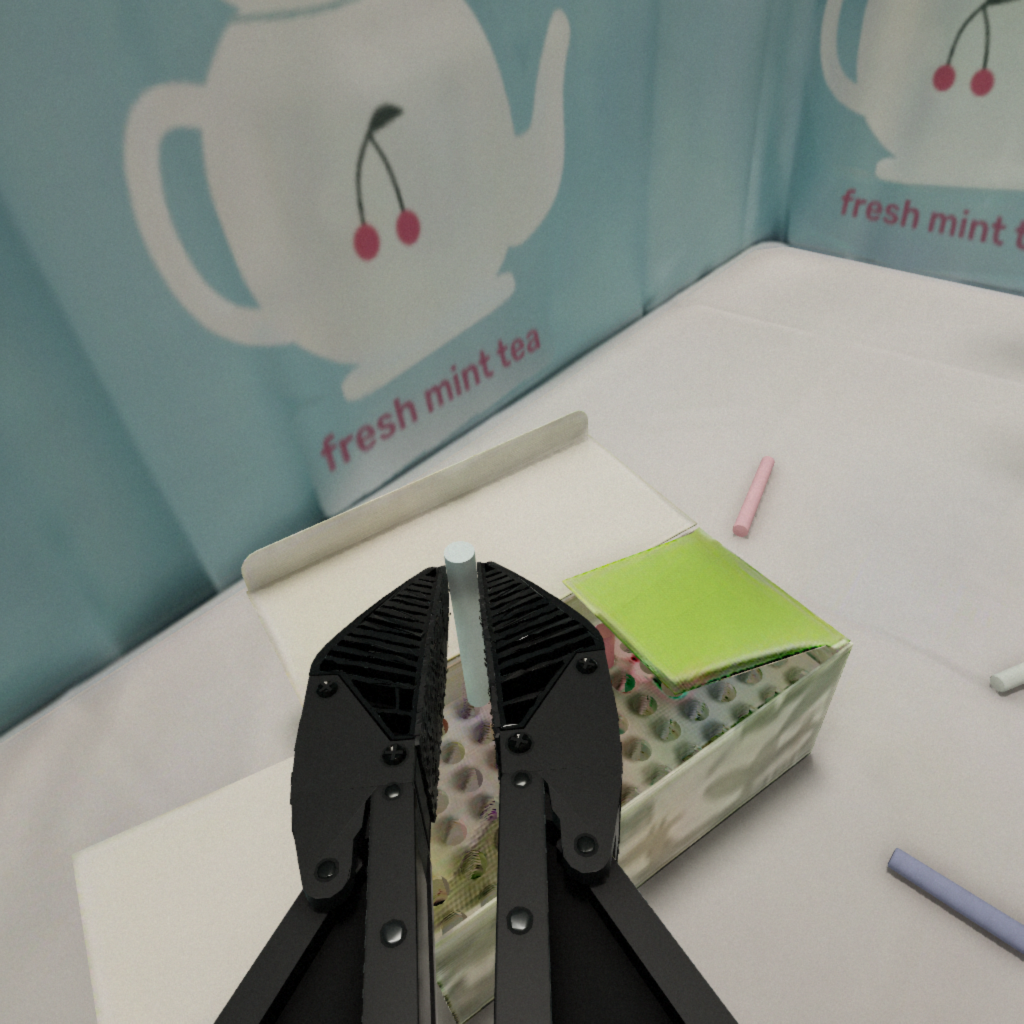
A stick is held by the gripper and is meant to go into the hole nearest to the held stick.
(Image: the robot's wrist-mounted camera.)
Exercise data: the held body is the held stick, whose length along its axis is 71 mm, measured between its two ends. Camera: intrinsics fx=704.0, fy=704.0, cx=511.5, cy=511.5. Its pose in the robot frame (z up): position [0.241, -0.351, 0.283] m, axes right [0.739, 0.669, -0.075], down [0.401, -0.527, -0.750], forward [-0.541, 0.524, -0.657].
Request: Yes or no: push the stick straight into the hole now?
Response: Yes. It's lined up and straight, so push it straight in.

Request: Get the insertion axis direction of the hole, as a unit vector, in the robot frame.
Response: [0.00, 0.00, -1.00]

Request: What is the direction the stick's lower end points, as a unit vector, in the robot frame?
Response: [-0.02, -0.01, -1.00]

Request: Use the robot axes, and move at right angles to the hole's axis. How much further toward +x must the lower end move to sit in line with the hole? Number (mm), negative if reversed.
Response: -0.2

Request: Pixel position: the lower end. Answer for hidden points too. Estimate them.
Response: [479, 698]

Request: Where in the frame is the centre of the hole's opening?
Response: [485, 733]

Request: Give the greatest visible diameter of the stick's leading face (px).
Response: 23 px

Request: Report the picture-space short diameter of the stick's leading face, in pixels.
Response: 19 px

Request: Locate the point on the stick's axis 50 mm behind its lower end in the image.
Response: [465, 601]

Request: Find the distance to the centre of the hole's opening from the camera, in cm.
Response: 26.9 cm

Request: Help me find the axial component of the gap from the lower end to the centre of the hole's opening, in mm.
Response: 22.4 mm

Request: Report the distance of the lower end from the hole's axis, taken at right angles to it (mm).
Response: 0.2 mm
